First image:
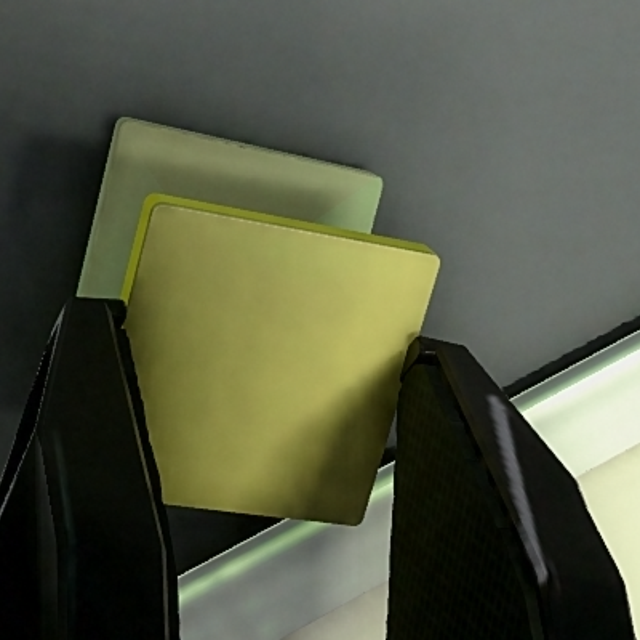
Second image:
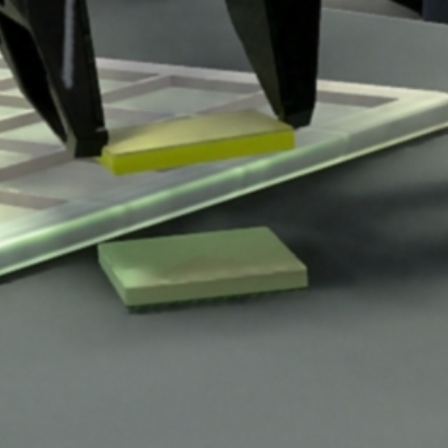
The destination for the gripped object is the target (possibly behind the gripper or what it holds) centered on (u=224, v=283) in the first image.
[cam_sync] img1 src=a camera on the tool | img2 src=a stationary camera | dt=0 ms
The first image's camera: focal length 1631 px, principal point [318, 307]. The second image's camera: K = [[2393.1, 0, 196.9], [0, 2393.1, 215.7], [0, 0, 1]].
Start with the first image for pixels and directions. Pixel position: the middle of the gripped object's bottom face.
[254, 361]
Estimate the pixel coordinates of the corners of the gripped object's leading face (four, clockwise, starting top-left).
[146, 190], [430, 245], [350, 512], [74, 479]
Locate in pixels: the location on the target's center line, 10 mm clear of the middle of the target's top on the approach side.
[249, 309]
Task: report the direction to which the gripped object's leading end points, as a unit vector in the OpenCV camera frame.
[-0.30, -0.33, 0.89]
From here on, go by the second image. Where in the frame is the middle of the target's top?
[199, 255]
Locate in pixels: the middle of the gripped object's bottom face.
[188, 151]
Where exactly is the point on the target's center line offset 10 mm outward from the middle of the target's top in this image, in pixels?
[195, 189]
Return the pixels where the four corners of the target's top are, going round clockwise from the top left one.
[95, 243], [268, 225], [309, 268], [124, 288]
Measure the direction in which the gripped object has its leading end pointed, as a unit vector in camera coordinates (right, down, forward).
[0.12, 0.98, 0.17]
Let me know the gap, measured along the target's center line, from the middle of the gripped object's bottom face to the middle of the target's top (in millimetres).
15.1
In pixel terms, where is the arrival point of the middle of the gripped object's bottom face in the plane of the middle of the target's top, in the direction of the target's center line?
[194, 249]
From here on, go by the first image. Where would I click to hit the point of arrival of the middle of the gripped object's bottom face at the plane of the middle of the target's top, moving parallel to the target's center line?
[216, 317]
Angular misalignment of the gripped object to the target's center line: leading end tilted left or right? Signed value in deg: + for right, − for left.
-2
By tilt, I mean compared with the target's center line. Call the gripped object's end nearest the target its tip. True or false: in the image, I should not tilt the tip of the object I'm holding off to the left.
True
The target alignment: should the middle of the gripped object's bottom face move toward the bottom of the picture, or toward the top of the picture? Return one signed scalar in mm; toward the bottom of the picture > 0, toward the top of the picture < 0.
-3.4
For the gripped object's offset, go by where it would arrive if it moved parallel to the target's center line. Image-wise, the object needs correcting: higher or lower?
Higher
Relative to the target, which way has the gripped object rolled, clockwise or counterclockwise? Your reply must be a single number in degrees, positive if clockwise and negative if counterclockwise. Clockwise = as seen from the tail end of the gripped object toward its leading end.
0
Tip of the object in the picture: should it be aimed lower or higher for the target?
lower
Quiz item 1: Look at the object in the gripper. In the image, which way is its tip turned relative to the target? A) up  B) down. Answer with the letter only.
A
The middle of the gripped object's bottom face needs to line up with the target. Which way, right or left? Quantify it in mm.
0.8 mm right
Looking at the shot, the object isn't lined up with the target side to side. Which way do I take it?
Right
